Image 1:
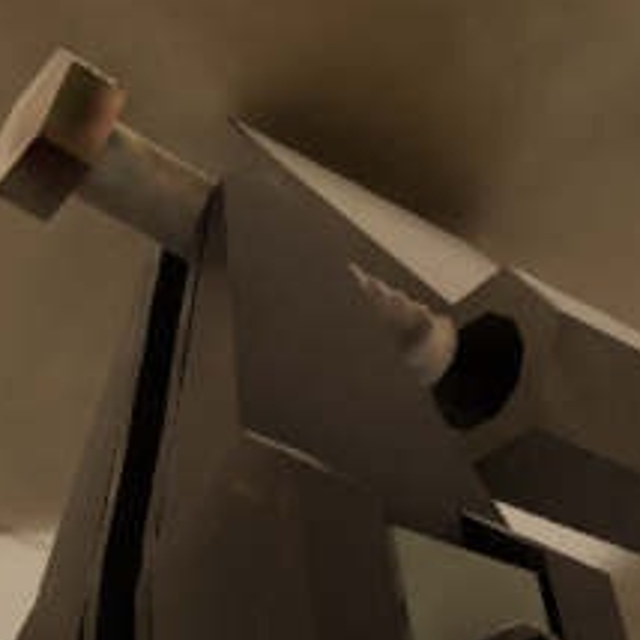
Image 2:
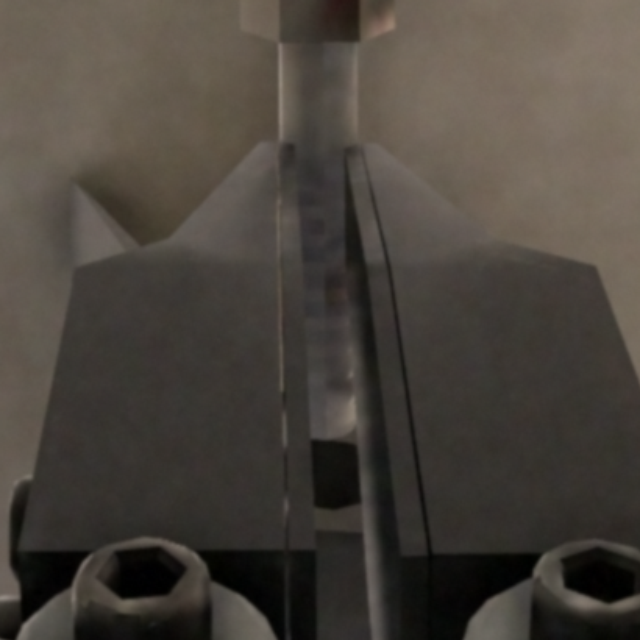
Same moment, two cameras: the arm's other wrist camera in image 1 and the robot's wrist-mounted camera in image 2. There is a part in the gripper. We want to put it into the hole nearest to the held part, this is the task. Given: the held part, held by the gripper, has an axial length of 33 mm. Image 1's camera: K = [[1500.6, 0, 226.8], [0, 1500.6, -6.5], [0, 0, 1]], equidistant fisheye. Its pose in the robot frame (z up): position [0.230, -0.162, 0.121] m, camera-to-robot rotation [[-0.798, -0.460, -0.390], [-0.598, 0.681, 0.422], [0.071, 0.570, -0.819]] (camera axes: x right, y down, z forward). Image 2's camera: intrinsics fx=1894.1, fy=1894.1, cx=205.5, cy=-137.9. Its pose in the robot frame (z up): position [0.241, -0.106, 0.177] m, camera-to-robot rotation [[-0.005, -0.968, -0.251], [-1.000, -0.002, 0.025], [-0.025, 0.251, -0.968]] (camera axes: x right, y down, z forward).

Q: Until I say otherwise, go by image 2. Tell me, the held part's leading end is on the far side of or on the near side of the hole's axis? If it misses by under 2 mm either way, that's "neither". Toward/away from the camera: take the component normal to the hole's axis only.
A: neither

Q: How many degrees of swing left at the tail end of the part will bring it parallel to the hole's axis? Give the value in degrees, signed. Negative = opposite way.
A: -1.1

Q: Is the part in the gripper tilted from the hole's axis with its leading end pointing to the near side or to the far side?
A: near side

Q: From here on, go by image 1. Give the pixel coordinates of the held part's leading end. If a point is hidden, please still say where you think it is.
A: (434, 356)

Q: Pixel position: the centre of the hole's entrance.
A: (477, 370)

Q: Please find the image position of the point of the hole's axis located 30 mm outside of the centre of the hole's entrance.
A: (127, 205)

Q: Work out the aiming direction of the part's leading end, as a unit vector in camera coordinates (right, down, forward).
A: [0.81, 0.52, 0.27]

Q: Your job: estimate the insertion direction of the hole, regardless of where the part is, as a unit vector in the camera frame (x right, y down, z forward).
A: [0.80, 0.46, 0.39]

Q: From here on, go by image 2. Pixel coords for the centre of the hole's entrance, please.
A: (324, 473)

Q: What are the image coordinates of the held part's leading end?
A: (320, 426)

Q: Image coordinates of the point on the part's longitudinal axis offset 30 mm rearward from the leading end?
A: (317, 21)

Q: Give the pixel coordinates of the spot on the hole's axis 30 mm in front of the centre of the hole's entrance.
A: (329, 90)

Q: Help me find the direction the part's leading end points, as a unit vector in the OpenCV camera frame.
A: [0.01, 0.99, 0.11]

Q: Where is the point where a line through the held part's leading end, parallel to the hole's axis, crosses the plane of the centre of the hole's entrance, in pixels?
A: (320, 474)

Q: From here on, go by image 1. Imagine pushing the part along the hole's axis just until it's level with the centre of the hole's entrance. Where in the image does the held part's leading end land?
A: (475, 375)

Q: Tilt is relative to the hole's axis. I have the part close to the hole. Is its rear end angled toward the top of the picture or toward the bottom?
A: Top

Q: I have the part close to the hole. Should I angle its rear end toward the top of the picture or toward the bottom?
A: Bottom
